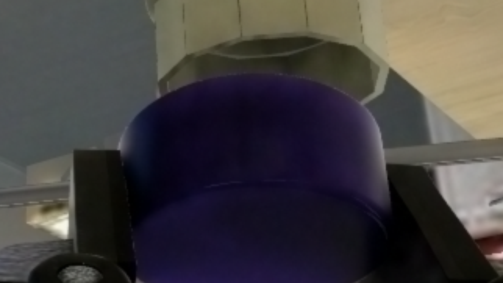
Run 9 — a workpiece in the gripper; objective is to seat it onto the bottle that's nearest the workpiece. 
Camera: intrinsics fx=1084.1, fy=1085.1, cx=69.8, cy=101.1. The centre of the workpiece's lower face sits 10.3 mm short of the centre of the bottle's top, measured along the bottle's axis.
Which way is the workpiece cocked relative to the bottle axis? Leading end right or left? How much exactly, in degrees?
0°

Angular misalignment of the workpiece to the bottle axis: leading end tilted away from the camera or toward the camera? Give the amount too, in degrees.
away, 8°

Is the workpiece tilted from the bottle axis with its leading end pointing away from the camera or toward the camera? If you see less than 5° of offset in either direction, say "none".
away
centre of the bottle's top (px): (272, 87)
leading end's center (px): (245, 149)
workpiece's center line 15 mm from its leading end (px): (251, 236)
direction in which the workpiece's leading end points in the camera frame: [0.02, -0.83, 0.56]
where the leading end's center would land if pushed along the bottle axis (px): (240, 89)
